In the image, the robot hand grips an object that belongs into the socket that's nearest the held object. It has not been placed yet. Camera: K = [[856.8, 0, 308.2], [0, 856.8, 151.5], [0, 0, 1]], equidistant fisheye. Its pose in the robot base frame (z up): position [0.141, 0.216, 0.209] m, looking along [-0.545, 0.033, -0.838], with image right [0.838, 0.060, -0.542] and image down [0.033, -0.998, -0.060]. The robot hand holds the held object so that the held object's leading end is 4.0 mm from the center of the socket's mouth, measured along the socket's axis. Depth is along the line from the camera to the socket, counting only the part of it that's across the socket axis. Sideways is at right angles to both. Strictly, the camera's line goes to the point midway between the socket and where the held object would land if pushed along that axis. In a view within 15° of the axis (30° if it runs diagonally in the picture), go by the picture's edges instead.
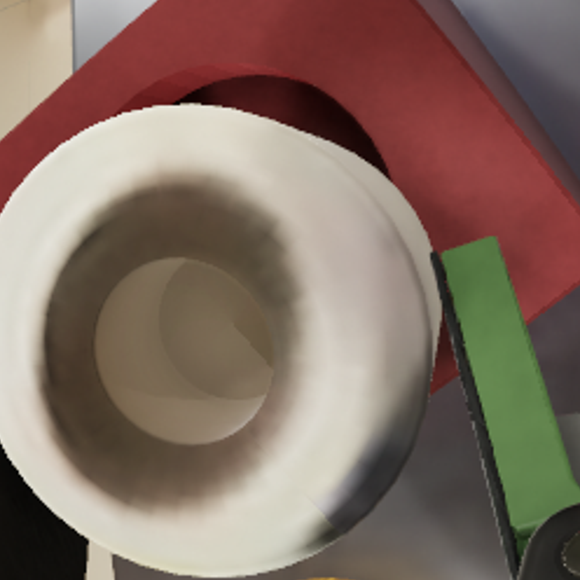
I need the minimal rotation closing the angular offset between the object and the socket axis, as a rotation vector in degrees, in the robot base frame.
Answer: [1, -1, -1]
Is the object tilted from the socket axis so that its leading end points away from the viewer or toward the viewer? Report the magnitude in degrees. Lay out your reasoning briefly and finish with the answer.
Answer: If it were straight, the object would be seen about 16° from end-on
It's seen about 15° from end-on
Its tail end leans 16 - 15 = 1° toward the viewer, so its leading end points away from the viewer
So: 1° away
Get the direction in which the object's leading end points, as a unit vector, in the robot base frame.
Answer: [-0.39, 0.00, -0.92]
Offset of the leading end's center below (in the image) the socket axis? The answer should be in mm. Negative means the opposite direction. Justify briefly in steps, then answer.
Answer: Leading end at (269, 302), socket at (226, 237)
Gap along the axis ≈ 4.0 mm
Pushed straight in, it lands at (274, 299)
Its miss has a component of 75.8 px toward the bottom of the picture
Scale that way ≈ 5.78 px/mm
Offset = 75.8 / 5.78 = 13.1 mm
So: +13.1
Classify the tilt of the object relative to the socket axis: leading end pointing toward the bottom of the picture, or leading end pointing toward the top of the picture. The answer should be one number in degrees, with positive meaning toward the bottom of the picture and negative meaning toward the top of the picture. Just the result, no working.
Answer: +1
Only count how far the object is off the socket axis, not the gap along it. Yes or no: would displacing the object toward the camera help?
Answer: No
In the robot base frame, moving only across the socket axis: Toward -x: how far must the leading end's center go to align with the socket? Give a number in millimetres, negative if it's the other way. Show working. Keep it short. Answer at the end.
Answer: Move toward the bottom of the picture ≈ -13.1 mm, along [0.43, -0.88, -0.20]
Move away from the viewer ≈ 3.4 mm, along [-0.82, -0.47, 0.32]
x: -13.1 × 0.43 + 3.4 × -0.82 = -8.4 mm
So: +8.4
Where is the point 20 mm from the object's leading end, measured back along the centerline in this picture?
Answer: (238, 320)
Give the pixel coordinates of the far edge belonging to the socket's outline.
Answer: (83, 302)
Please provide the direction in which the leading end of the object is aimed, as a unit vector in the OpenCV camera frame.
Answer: [0.18, 0.04, 0.98]
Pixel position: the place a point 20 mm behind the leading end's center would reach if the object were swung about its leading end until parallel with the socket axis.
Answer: (236, 323)
